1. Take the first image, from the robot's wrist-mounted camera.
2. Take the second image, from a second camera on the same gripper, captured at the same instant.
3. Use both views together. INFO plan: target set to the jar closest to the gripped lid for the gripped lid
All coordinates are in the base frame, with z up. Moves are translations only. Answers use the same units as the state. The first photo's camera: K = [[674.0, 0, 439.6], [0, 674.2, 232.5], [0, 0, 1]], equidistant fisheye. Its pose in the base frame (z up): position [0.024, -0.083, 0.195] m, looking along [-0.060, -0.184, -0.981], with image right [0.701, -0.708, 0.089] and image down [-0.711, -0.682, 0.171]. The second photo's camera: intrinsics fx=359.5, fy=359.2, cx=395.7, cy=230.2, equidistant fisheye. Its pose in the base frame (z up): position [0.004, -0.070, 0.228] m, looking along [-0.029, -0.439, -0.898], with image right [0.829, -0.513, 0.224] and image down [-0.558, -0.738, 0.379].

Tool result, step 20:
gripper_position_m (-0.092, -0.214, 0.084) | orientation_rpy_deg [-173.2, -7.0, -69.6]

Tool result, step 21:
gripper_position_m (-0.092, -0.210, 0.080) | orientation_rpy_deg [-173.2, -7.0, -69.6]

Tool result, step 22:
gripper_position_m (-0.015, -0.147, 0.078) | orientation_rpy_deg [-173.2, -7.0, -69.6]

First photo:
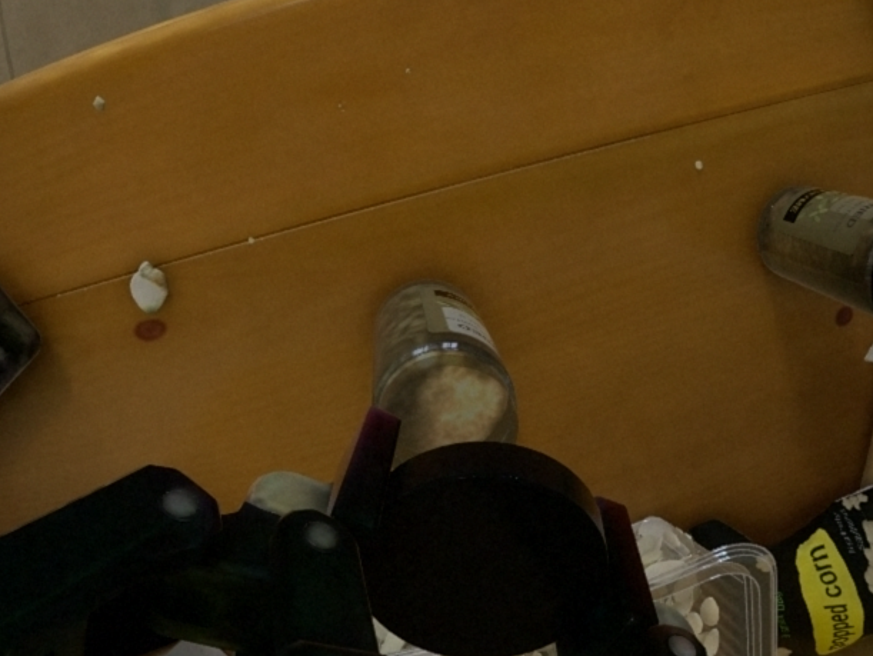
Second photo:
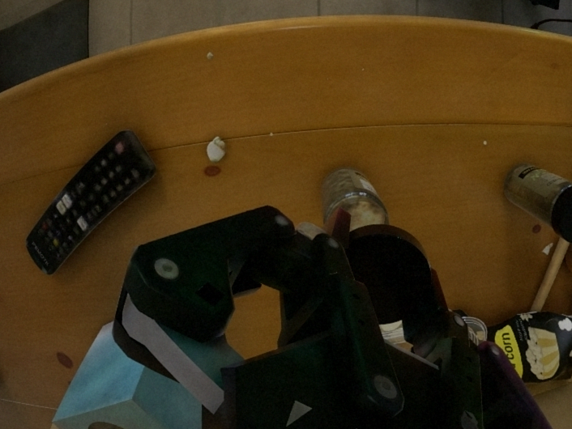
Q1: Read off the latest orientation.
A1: [-173.2, -7.0, -69.6]
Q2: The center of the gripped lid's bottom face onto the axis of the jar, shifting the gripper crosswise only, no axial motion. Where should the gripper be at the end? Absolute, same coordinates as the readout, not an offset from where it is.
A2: (-0.018, -0.150, 0.078)
